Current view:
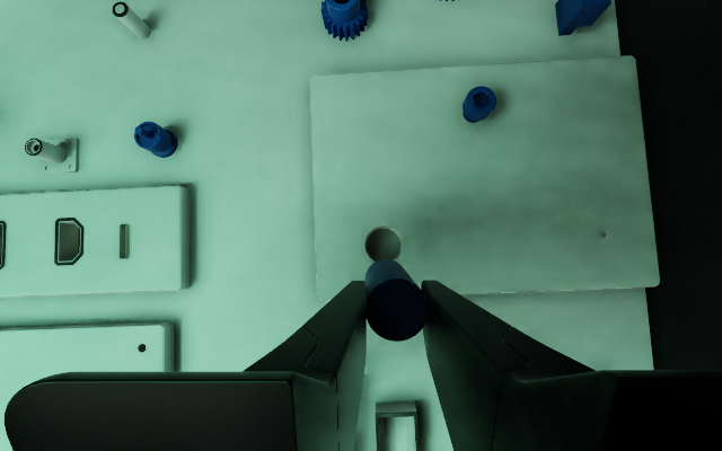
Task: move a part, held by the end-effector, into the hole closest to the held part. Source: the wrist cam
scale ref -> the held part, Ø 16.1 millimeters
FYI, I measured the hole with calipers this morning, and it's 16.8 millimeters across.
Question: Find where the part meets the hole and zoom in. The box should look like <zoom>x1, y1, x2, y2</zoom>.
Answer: <zoom>290, 200, 450, 360</zoom>
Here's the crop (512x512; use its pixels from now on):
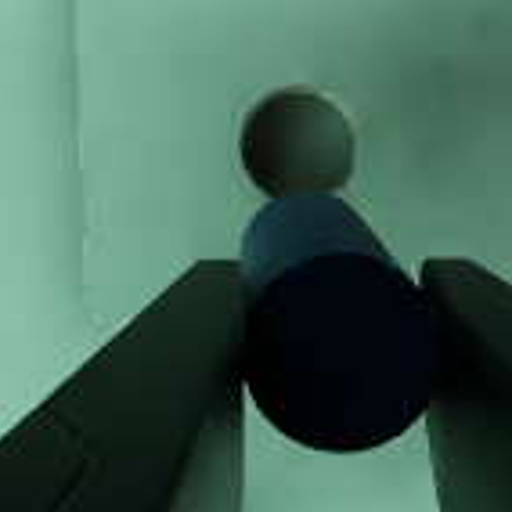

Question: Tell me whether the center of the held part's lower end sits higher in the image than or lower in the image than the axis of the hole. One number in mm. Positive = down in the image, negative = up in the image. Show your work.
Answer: Bottom at (306, 257), hole at (300, 144)
Gap along the axis ≈ 24.8 mm
Pushed straight in, it lands at (302, 247)
Its miss has a component of 103.3 px down in the image
Scale that way ≈ 7.17 px/mm
Offset = 103.3 / 7.17 = 14.4 mm
=> 14.4

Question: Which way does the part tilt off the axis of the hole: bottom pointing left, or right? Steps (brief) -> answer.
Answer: Bottom at (306, 257)
30 mm back along its center line: (325, 307)
If it were straight, that would be at (313, 274)
The difference has a component of 10.9 px right
At about 10.53 px/mm, that's 10.9 / 10.53 = 1.0 mm
Its tail end leans asin(1.0 / 30) = 2° that way, so its bottom points left
=> left

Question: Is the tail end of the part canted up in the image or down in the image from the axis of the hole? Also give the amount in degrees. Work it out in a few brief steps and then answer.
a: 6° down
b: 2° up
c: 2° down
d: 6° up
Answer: Bottom at (306, 257)
30 mm back along its center line: (325, 307)
If it were straight, that would be at (313, 274)
The difference has a component of 32.5 px down in the image
At about 10.61 px/mm, that's 32.5 / 10.61 = 3.1 mm
Its tail end leans asin(3.1 / 30) = 6° that way, so its bottom points up in the image
=> a

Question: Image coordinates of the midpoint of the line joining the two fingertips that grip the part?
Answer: (313, 315)

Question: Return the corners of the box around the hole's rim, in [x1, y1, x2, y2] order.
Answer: [240, 84, 360, 204]

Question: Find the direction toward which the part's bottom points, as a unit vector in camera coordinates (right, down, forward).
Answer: [0.01, -0.02, 1.00]
